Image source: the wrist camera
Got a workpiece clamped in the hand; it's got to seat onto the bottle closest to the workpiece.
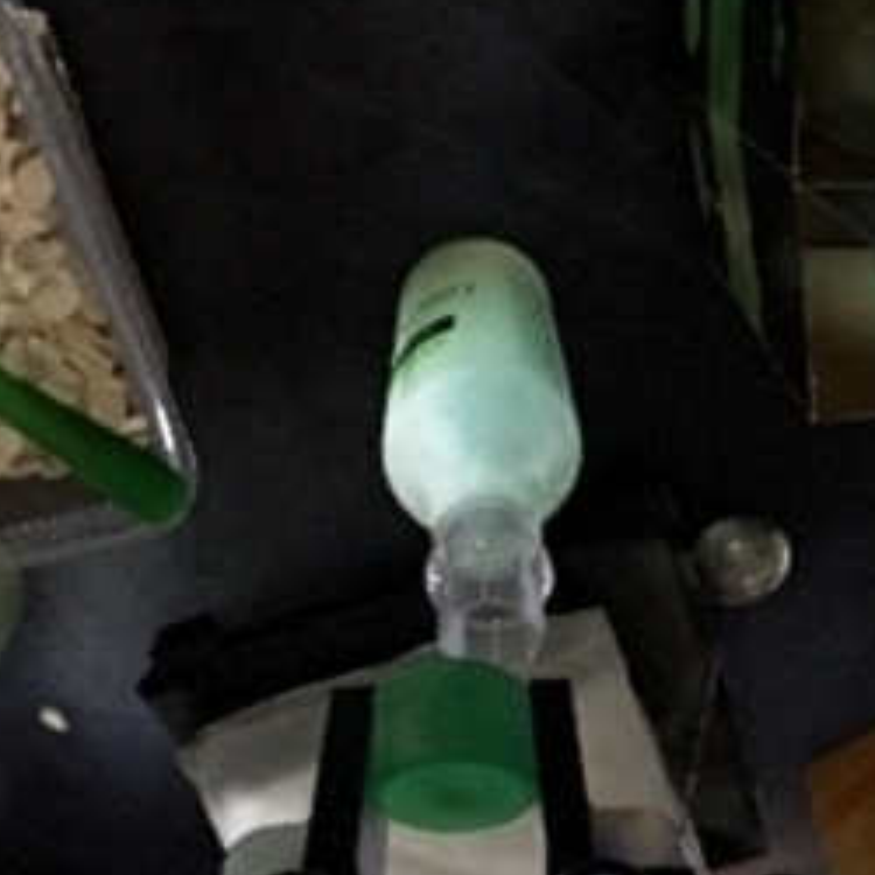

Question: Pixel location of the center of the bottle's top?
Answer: (491, 638)
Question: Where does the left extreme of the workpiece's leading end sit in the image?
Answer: (372, 701)
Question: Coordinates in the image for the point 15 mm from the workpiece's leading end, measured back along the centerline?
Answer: (454, 782)
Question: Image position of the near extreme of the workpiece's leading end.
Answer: (449, 651)
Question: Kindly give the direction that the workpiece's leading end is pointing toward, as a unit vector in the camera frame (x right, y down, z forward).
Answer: [-0.03, -0.71, 0.71]
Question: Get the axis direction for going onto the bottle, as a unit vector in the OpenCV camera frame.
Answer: [-0.02, -0.57, 0.82]
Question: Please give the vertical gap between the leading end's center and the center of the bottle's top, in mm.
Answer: 27.7 mm
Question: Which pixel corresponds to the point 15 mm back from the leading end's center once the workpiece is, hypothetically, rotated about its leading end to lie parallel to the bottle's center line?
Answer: (453, 772)
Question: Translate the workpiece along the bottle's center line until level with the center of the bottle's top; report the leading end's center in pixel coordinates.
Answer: (452, 586)
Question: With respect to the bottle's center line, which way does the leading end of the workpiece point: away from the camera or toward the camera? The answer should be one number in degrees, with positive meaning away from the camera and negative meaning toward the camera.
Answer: -10
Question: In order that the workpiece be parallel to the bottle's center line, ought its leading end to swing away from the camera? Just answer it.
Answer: Yes
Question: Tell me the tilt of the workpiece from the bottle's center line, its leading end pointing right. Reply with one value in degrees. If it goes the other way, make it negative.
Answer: 0
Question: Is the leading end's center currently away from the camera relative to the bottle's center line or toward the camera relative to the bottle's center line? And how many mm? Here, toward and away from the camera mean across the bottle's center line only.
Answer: Toward, 12.9 mm
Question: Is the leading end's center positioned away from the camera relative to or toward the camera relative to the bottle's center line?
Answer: Toward
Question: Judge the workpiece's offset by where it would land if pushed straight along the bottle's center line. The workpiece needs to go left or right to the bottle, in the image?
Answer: Right
